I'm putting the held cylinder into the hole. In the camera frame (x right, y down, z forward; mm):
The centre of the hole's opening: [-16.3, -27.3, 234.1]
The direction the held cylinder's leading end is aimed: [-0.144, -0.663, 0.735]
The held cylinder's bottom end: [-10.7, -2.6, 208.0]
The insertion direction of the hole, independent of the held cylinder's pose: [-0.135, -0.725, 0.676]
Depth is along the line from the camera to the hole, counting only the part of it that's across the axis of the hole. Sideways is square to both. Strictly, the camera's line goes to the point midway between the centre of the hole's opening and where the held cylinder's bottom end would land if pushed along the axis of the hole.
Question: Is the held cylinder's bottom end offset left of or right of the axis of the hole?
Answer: Right
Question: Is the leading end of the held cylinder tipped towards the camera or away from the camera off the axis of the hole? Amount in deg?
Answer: 5° away
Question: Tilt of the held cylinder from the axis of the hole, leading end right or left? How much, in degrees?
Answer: 1° left
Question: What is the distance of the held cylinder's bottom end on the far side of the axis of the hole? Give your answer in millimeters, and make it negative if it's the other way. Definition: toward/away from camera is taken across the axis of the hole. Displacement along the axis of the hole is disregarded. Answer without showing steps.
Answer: -2.3
